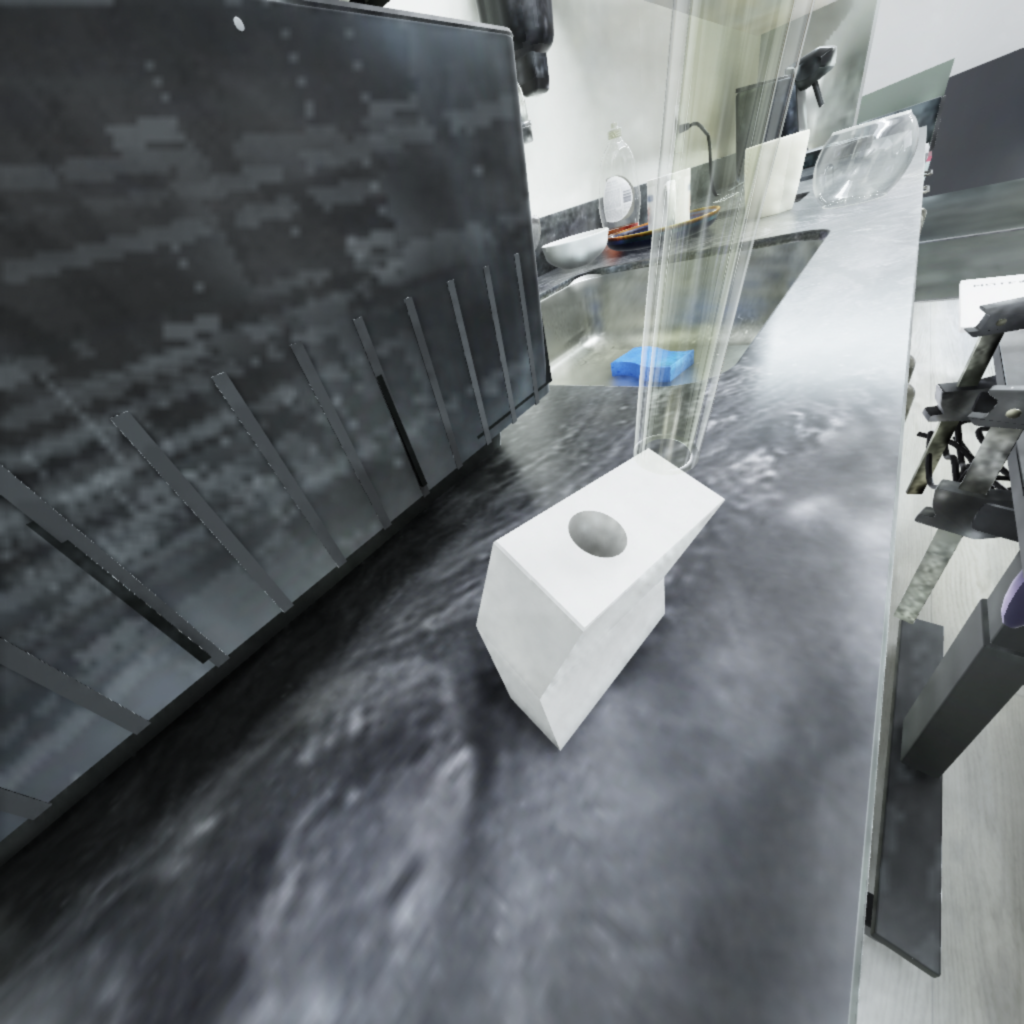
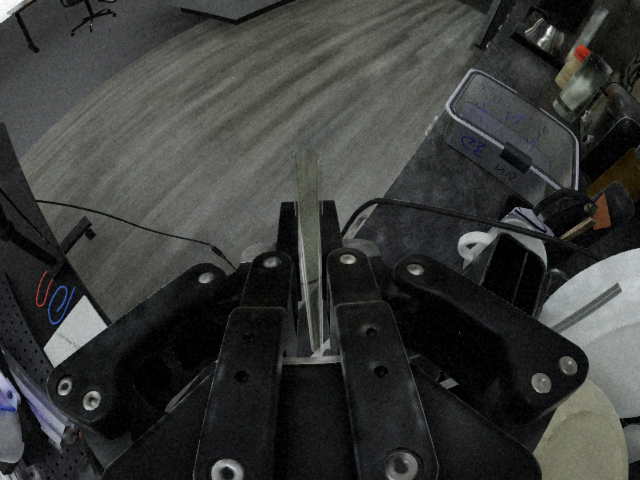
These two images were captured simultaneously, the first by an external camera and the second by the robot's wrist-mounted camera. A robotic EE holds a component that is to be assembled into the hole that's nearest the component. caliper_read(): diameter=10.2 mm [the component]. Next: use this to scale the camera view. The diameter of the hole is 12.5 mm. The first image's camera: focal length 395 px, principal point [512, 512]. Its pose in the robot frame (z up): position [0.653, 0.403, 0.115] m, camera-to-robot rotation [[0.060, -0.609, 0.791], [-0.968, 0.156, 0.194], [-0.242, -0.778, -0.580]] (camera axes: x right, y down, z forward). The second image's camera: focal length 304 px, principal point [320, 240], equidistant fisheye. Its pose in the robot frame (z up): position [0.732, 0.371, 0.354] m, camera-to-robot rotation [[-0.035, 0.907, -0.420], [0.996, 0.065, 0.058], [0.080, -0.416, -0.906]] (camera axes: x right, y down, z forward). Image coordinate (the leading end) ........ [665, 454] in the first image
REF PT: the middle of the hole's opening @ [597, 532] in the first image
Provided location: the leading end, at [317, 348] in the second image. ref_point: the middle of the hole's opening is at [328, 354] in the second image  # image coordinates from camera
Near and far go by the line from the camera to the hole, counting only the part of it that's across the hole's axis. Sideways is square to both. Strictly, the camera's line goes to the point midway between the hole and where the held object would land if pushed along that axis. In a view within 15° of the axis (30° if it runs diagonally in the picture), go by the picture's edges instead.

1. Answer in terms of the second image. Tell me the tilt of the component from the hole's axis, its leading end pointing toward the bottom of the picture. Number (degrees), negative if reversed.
+1

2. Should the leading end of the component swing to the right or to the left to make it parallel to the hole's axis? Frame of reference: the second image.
Right

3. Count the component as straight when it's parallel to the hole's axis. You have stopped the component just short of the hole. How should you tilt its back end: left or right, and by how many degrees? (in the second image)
Left, 19°

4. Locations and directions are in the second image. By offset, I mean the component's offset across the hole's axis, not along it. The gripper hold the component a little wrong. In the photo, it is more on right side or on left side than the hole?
Left side

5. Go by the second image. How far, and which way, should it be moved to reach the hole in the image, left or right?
4 mm right

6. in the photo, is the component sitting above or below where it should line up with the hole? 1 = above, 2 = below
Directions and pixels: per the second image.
1

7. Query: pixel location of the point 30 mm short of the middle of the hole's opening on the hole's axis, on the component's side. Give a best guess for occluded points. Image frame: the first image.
[661, 406]

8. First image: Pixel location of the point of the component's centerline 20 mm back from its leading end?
[685, 333]

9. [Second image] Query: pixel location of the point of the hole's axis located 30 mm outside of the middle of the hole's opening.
[318, 347]

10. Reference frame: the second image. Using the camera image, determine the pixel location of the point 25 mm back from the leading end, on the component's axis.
[316, 340]

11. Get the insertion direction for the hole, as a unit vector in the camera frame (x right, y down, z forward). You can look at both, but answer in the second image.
[0.33, 0.54, 0.78]

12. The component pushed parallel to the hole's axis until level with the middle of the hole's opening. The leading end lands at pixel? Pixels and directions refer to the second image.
[324, 353]

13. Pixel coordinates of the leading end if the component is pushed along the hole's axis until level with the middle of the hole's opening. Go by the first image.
[616, 540]
